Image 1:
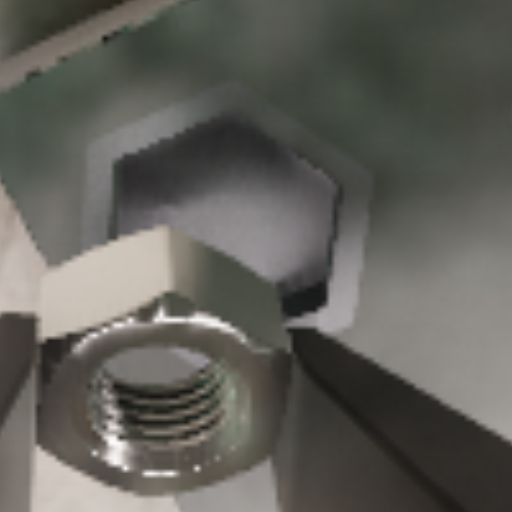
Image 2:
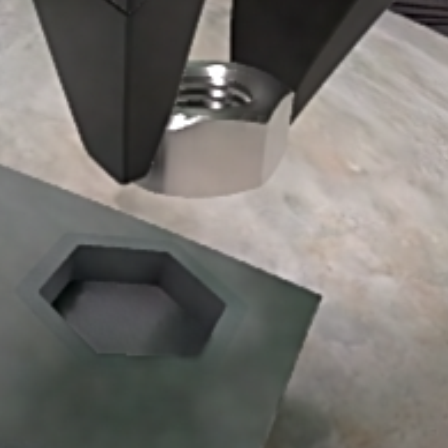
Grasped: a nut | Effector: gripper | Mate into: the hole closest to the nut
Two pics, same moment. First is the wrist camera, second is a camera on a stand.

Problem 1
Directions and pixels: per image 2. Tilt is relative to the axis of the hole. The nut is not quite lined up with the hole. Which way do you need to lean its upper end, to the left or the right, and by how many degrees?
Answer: To the right, 15°

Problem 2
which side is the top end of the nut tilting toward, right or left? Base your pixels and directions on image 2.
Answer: left

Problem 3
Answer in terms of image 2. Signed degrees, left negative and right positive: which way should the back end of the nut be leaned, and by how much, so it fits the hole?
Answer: +15°

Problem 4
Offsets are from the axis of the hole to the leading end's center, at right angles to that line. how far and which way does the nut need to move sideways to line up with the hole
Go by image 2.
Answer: 3.0 mm left

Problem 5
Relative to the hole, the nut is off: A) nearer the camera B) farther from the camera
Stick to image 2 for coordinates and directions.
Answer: B

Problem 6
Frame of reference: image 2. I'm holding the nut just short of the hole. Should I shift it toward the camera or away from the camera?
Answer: I should shift it toward the camera.

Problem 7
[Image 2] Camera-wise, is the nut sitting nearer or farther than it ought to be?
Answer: farther
